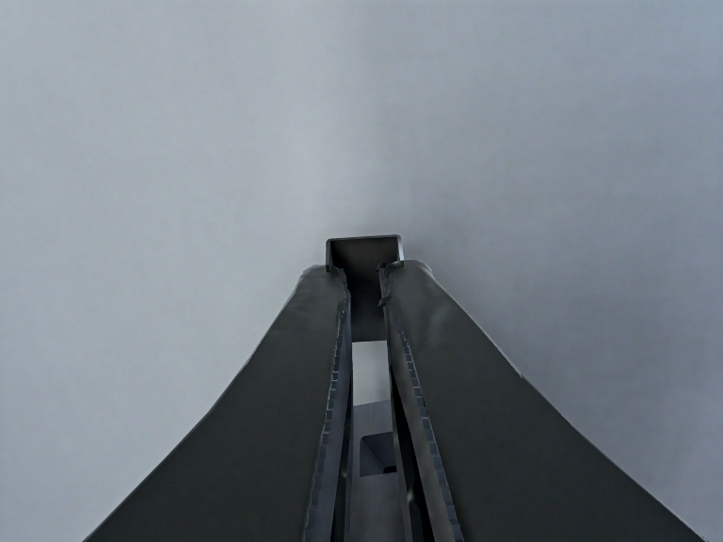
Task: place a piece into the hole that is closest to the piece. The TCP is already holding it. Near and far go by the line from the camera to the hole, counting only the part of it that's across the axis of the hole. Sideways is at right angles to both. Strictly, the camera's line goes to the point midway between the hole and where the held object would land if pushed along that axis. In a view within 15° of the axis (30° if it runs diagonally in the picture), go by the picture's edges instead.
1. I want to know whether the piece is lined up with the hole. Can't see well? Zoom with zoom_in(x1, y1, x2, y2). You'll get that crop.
zoom_in(210, 222, 530, 542)
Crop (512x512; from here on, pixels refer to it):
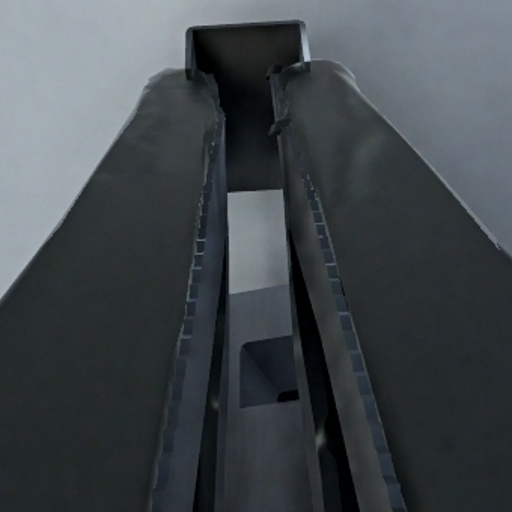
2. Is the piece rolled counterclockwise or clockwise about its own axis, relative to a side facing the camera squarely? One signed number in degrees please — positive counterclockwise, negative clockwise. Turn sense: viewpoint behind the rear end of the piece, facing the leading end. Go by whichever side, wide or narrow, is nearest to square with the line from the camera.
-1
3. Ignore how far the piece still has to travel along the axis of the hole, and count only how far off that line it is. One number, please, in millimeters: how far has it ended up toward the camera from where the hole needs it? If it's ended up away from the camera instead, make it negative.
-7.8 mm
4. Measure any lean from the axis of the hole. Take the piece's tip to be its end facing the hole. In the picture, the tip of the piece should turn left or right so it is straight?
right
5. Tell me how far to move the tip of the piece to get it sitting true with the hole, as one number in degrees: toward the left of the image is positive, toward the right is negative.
-15°
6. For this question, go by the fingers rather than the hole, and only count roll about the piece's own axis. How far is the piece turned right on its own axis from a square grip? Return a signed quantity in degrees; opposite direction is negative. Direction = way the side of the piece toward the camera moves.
0
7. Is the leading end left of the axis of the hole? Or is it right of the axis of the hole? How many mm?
5.1 mm right
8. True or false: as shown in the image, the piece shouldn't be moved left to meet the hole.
False
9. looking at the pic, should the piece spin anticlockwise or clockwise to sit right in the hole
clockwise
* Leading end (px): [257, 207]
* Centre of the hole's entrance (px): [293, 366]
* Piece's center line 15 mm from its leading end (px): [250, 97]
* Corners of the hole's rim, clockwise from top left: [239, 343], [346, 325], [353, 391], [239, 408]
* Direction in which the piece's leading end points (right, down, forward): [0.05, 0.71, 0.70]
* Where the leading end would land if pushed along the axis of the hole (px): [300, 281]
